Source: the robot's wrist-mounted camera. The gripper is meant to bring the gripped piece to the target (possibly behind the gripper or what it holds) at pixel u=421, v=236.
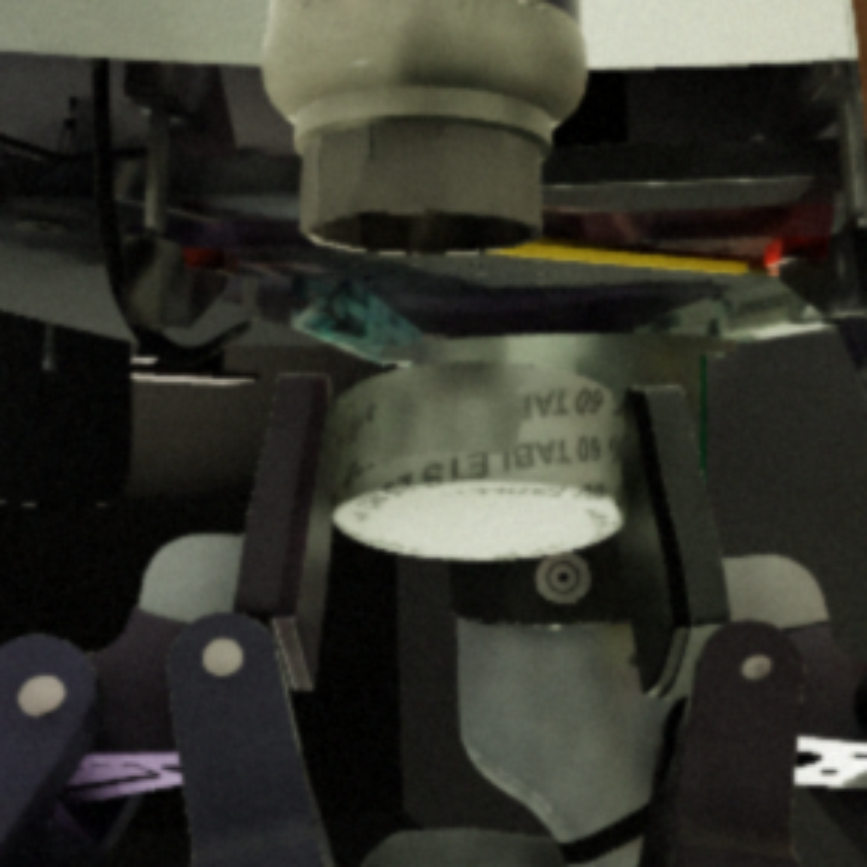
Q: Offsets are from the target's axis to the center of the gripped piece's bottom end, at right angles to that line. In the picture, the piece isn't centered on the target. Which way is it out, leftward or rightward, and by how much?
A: Rightward, 8 mm

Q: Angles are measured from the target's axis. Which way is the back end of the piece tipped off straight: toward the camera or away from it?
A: The back end is tipped toward the camera.
